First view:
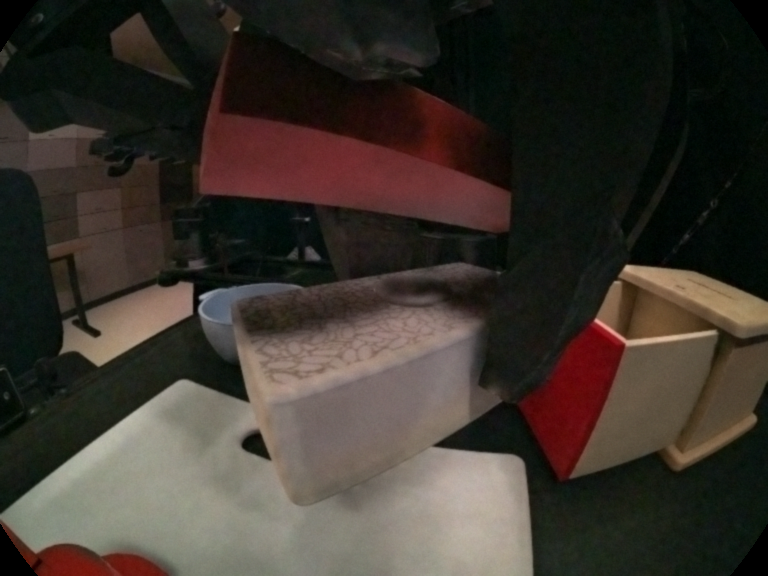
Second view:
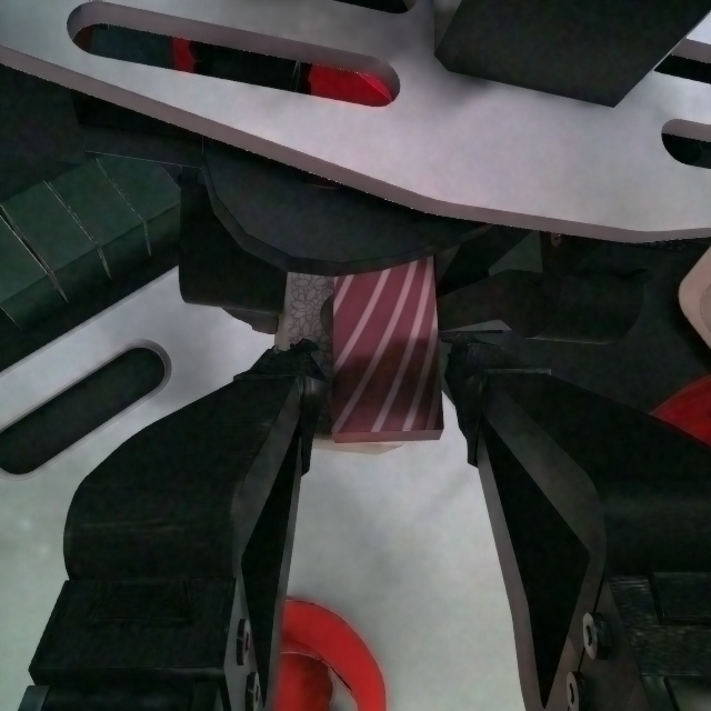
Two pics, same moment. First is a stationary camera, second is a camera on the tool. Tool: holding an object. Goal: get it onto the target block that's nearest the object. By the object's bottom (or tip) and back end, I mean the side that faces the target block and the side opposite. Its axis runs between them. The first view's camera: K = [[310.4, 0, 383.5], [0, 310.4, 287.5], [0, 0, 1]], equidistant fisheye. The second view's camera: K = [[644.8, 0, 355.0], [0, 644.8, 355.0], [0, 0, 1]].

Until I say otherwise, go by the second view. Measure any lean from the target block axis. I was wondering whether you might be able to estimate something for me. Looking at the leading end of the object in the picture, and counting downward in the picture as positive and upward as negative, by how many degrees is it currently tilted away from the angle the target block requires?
+8.3°
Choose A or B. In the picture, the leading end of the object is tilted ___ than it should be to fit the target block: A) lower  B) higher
A
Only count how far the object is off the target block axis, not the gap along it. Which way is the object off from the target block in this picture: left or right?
right
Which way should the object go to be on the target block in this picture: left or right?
left
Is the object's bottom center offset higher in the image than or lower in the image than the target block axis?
Lower
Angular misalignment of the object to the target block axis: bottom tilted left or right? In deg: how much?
Right, 15.4 degrees
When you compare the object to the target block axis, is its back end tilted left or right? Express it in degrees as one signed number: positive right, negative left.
-15.4
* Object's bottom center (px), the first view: [432, 199]
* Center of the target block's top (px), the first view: [414, 283]
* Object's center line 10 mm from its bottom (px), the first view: [429, 149]
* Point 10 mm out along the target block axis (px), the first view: [416, 234]
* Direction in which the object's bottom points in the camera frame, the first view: [0.02, 1.00, -0.01]
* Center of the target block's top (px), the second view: [349, 315]
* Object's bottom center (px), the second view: [384, 301]
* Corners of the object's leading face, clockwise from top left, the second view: [338, 184], [426, 182], [439, 442], [334, 443]
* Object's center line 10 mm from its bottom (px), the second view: [384, 281]
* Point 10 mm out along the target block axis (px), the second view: [357, 303]
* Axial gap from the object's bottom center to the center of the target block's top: 16.9 mm
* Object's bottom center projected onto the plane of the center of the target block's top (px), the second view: [368, 321]
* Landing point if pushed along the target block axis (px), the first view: [428, 291]
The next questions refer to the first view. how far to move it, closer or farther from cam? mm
farther, 4.9 mm
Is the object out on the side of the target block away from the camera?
No
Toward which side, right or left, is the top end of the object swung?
left
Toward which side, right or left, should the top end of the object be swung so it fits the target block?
right
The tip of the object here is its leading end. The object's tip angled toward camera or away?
toward
